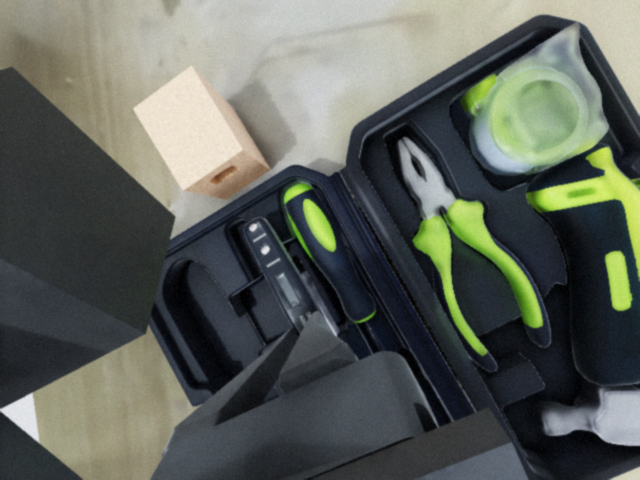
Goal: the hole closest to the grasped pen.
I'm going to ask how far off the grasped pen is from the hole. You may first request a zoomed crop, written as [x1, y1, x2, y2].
[130, 110, 340, 320]
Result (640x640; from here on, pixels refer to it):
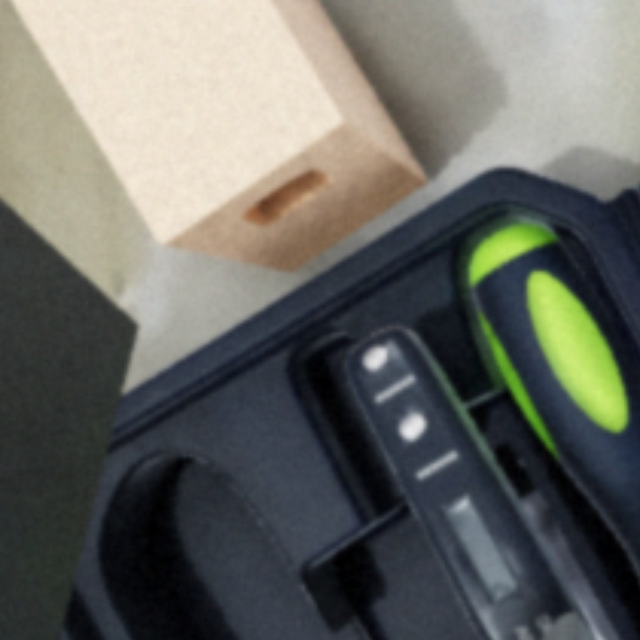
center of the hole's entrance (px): (287, 198)
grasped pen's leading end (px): (374, 338)
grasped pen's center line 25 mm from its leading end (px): (436, 451)
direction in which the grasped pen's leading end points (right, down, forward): [-0.50, -0.85, 0.16]
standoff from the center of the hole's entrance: 32.9 mm
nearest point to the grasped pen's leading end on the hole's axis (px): (375, 341)

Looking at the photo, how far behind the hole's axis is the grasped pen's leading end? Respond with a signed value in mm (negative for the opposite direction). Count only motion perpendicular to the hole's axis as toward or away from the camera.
-3.7

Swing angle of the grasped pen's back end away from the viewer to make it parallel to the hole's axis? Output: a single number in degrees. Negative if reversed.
+8

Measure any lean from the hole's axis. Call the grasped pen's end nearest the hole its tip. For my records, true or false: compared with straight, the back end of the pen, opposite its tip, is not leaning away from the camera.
True

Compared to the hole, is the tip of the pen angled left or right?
Right.

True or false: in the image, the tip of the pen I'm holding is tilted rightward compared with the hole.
True
